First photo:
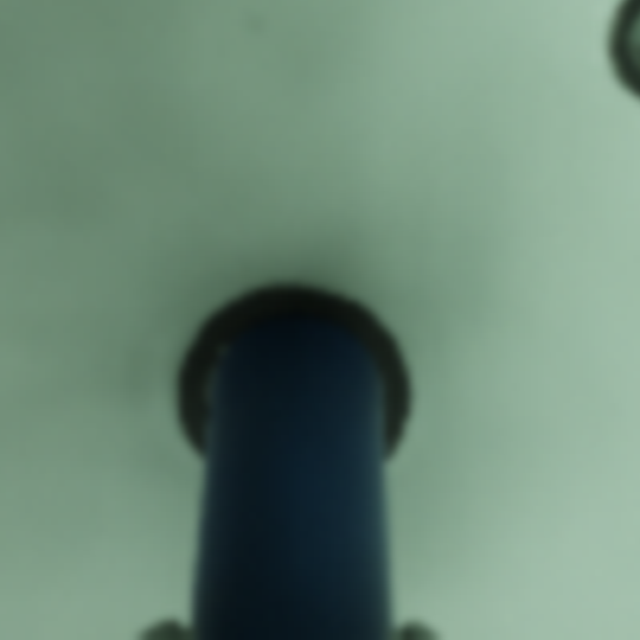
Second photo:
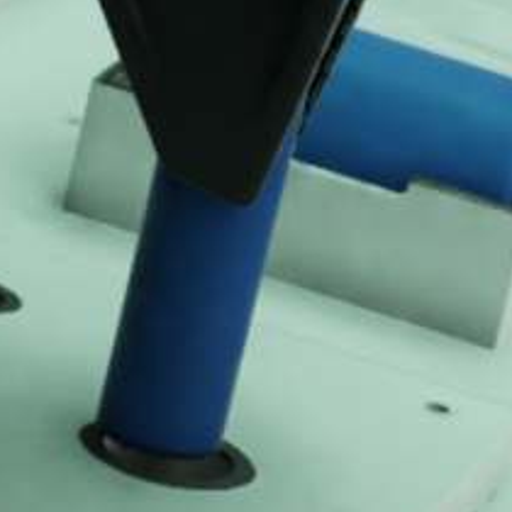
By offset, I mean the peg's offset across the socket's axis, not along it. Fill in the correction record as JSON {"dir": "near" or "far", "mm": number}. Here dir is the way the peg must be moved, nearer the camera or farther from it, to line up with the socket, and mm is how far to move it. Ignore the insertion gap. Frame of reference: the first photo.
{"dir": "far", "mm": 2.0}
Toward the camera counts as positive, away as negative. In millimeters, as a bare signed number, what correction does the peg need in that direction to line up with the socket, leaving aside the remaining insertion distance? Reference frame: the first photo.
-2.0
